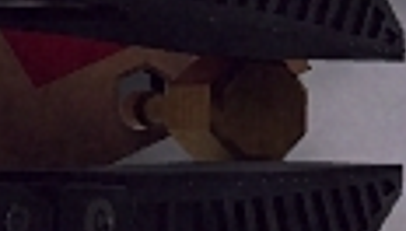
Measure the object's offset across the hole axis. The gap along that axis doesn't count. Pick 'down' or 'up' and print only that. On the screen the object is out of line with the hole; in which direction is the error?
down
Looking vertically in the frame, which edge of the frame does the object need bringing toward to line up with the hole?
The top edge
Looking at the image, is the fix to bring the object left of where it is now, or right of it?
The fix is to bring it right.
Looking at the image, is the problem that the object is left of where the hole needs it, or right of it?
It's left of it.
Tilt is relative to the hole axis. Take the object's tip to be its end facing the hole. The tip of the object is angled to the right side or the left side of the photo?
It is angled to the left side.
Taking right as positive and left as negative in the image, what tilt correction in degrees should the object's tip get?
26°
